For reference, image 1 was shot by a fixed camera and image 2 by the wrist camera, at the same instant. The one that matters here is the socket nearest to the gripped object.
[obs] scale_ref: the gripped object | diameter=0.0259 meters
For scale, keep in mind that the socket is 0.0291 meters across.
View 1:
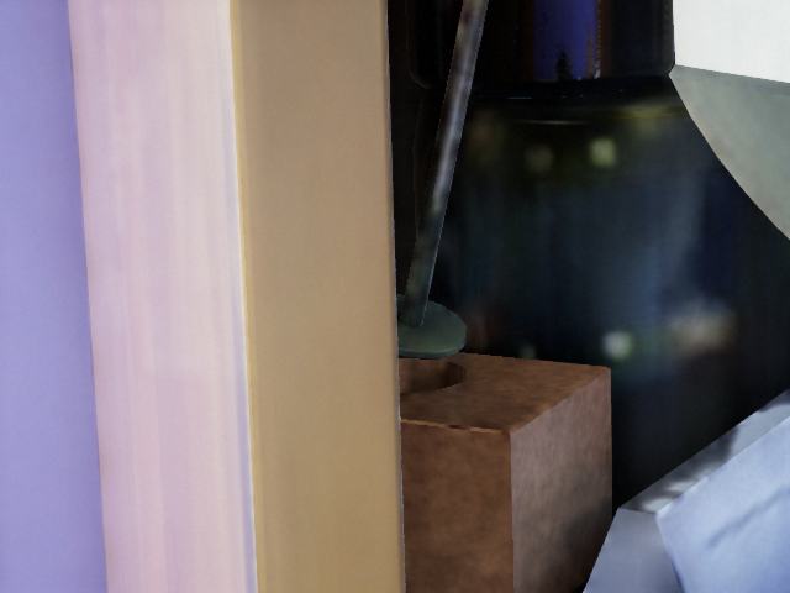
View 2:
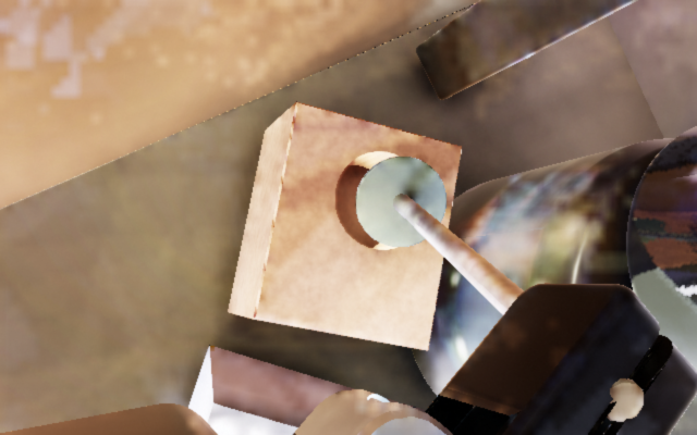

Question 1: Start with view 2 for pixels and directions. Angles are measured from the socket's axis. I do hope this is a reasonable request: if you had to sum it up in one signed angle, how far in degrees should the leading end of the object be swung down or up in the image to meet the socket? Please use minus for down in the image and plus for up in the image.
-12°
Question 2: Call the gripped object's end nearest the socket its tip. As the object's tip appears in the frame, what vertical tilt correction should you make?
Tip tilted down
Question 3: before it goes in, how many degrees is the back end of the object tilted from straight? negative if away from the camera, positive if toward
+15°
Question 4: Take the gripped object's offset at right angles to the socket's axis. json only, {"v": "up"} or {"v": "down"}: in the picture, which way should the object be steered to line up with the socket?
{"v": "up"}
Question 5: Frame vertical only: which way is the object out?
Toward the bottom
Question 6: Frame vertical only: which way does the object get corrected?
Toward the top
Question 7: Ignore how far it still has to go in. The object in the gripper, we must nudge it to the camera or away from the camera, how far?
To the camera, 1 mm.
